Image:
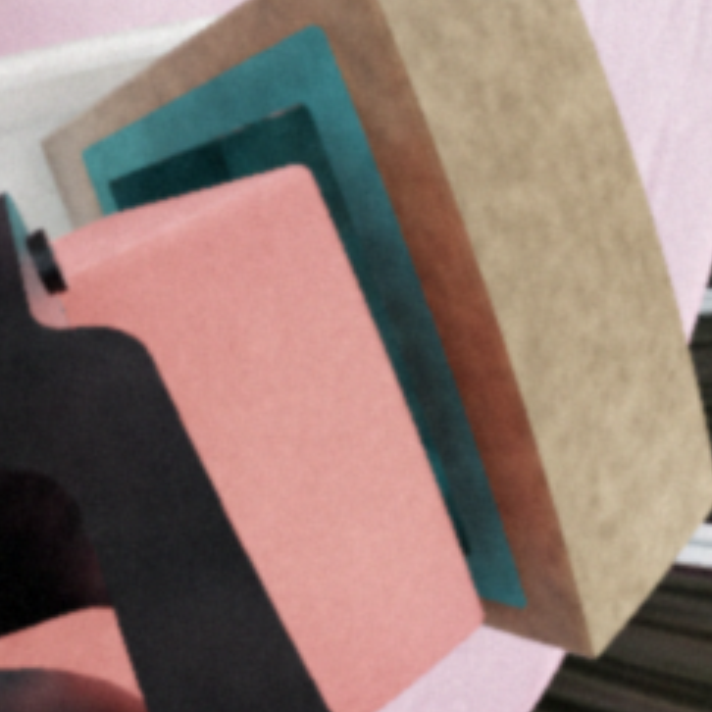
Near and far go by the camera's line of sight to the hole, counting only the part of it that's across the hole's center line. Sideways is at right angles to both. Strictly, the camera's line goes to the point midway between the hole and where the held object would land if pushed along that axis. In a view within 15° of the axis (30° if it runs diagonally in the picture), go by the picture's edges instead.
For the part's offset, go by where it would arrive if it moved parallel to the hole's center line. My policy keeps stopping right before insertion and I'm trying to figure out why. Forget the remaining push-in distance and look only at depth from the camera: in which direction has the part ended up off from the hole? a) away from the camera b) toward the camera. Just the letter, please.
b
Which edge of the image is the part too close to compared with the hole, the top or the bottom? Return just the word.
bottom
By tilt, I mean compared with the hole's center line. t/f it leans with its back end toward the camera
false
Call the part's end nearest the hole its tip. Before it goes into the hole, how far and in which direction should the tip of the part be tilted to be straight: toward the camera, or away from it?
4.1° away from the camera
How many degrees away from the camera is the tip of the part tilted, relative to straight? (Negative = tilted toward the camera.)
-4.1°
